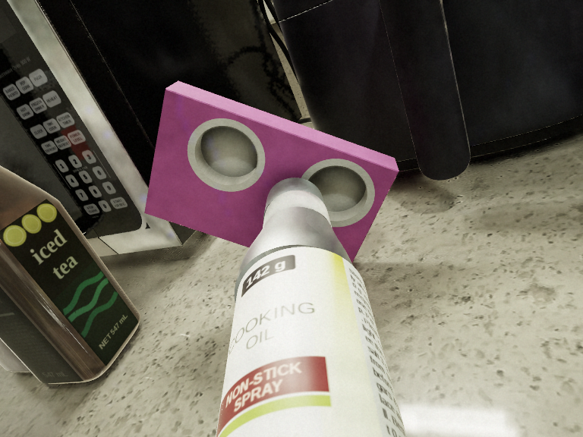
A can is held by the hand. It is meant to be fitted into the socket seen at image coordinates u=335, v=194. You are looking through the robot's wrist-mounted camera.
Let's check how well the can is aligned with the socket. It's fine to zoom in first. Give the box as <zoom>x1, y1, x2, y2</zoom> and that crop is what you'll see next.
<zoom>150, 120, 380, 350</zoom>
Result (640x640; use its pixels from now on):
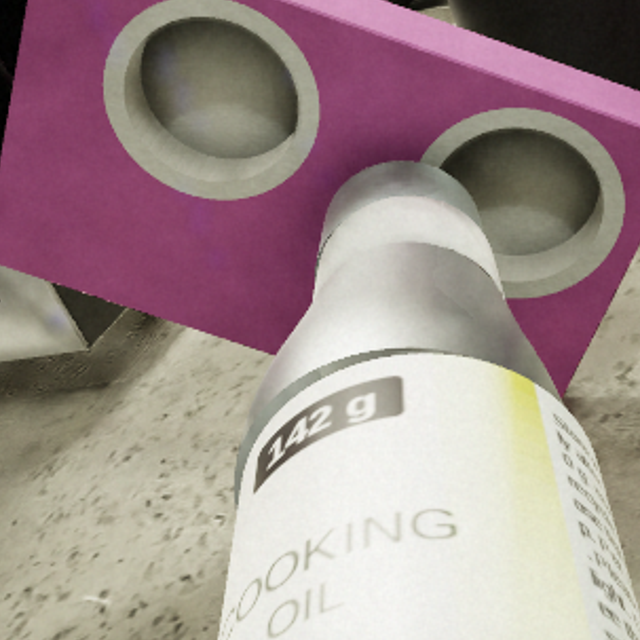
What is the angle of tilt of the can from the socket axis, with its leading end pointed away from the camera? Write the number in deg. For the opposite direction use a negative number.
1
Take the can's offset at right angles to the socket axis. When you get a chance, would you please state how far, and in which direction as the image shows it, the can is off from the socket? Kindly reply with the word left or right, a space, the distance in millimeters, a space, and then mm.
left 24 mm
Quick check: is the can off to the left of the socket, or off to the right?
It's off to the left.
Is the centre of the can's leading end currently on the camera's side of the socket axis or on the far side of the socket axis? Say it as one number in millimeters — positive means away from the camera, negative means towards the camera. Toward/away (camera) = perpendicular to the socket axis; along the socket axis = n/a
7
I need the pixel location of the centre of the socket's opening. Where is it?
[515, 207]
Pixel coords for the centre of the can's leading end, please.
[402, 228]
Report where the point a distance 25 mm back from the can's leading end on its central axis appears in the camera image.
[405, 286]
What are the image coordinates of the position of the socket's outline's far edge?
[505, 282]
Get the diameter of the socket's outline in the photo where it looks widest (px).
175
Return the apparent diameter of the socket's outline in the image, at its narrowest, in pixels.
154
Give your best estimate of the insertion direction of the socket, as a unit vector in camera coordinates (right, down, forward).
[0.10, -0.49, 0.87]
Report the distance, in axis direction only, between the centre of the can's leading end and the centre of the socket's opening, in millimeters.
2
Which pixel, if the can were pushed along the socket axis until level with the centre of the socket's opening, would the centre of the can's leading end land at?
[402, 224]
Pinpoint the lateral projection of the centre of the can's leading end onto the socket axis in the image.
[515, 211]
